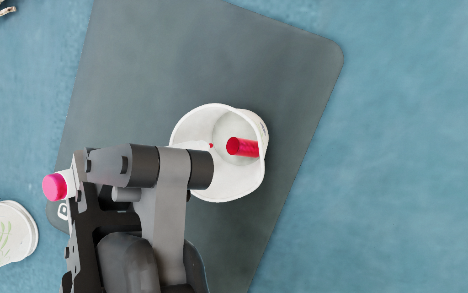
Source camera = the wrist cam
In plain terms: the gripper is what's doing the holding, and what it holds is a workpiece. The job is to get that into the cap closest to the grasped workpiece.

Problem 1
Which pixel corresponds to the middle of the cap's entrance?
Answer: (232, 145)

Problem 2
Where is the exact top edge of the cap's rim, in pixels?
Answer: (233, 137)

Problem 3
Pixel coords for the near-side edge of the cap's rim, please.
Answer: (238, 146)

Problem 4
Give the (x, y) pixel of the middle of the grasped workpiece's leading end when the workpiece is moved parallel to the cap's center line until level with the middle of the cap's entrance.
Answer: (231, 148)

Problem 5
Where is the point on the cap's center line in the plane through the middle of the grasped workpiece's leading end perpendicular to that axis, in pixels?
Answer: (212, 142)

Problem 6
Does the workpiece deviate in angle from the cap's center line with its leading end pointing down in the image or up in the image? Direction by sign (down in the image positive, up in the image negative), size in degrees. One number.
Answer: -13.0

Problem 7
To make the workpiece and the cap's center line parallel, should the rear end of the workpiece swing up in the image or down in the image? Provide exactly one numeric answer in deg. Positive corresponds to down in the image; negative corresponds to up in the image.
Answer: -13.0

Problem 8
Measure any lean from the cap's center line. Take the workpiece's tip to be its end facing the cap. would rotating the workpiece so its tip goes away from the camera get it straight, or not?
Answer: no

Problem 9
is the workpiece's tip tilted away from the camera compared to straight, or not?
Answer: yes

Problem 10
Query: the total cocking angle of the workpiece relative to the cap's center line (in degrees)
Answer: 18.9 degrees
